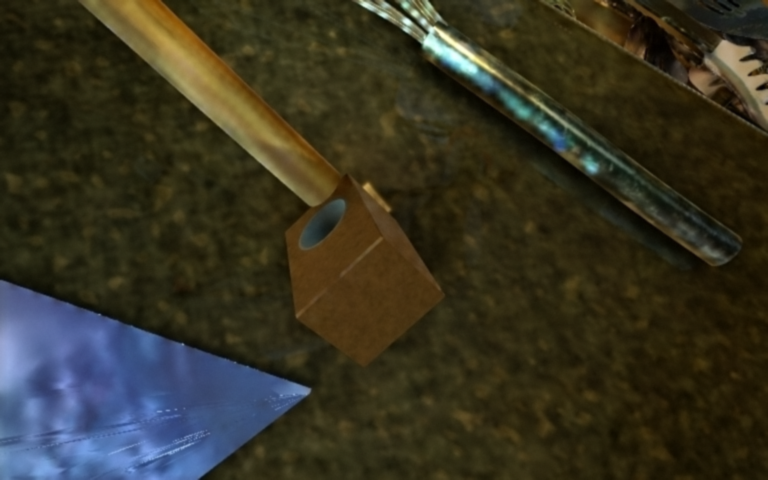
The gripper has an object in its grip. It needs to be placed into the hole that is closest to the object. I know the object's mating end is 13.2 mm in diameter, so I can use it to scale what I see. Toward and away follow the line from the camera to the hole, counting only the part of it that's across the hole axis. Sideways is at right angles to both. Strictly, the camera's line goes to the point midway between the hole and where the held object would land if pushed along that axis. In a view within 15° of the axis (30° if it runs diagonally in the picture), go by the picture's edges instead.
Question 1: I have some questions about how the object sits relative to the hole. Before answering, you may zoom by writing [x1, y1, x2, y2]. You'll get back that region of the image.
[180, 40, 420, 280]
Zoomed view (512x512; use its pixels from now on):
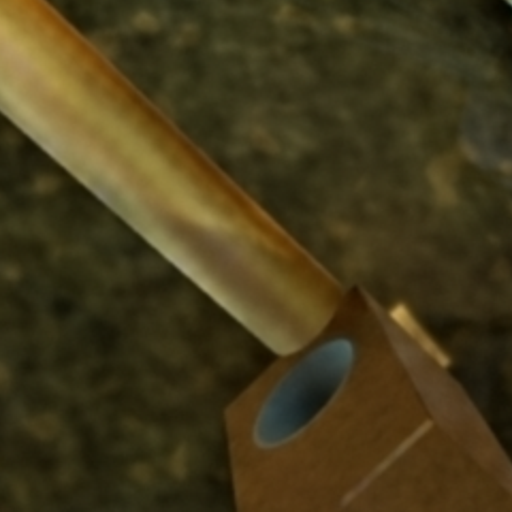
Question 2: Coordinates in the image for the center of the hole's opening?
[303, 390]
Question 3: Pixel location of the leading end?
[314, 324]
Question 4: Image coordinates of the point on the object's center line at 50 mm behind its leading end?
[10, 45]
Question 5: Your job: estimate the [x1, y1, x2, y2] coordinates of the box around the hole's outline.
[256, 340, 352, 443]
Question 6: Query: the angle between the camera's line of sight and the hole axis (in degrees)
68.9°
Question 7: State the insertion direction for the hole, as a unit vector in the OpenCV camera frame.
[0.64, 0.61, 0.47]
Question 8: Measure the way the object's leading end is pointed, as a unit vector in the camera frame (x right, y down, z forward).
[0.64, 0.59, 0.49]
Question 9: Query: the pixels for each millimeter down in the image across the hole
7.2
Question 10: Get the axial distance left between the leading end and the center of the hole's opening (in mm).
4.9 mm
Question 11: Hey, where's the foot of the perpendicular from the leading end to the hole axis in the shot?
[278, 368]
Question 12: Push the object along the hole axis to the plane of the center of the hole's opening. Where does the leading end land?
[338, 347]
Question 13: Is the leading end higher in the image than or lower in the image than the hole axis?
Higher
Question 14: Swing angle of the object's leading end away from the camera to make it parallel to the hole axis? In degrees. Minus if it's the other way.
-1.4
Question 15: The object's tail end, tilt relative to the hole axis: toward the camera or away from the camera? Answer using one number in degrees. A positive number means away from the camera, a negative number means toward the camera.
-1.4
